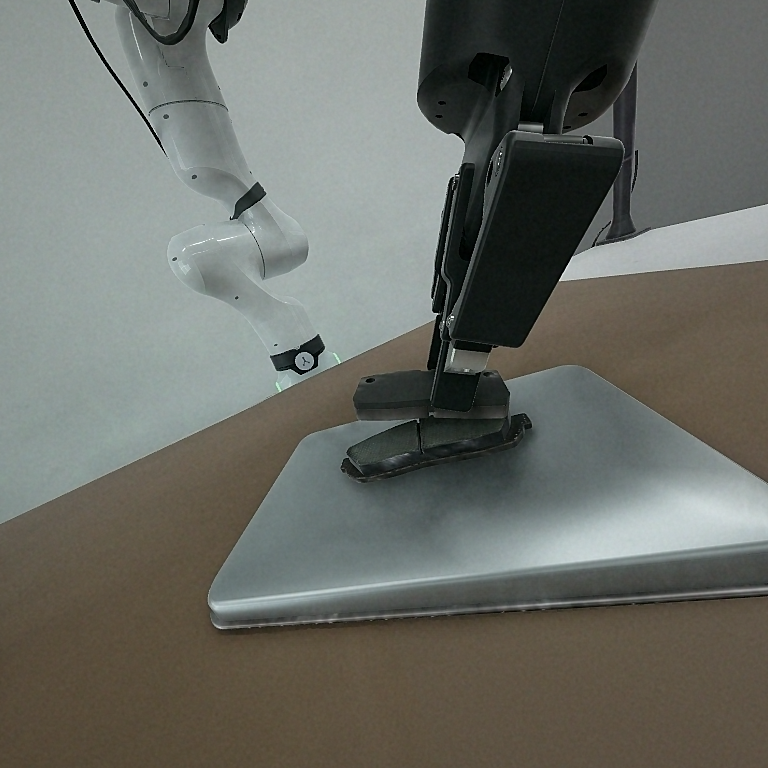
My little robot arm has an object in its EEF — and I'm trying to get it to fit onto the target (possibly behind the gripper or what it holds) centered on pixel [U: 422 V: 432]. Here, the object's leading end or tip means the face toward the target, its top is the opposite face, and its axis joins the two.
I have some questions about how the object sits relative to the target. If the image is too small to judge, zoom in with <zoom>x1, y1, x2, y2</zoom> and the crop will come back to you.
<zoom>240, 280, 600, 640</zoom>
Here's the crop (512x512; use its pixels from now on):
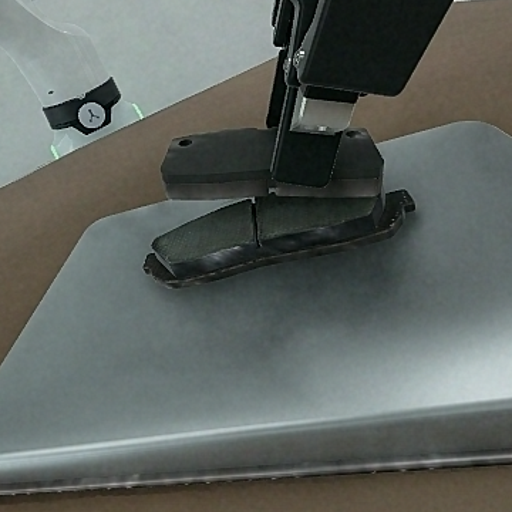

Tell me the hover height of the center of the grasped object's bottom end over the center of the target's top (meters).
0.0115 m

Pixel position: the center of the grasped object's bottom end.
(267, 181)

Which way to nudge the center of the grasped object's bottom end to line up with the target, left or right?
left

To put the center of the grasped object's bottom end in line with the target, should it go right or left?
left

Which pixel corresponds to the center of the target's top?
(260, 216)

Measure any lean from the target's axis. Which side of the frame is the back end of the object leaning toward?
Right

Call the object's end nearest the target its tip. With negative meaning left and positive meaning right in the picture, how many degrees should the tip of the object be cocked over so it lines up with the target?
13°

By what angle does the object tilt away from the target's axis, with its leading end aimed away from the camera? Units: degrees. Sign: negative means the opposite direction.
5

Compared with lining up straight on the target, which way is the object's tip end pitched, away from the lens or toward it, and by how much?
Away from the lens, 5°

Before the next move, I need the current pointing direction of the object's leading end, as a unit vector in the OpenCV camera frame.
[0.13, 0.88, 0.45]

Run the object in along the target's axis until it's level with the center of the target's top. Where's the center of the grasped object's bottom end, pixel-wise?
(275, 203)

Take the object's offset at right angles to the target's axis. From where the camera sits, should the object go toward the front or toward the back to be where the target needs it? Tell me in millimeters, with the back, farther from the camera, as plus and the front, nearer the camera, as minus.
-5.7 mm

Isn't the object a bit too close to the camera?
No

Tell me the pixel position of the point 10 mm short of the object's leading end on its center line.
(266, 161)
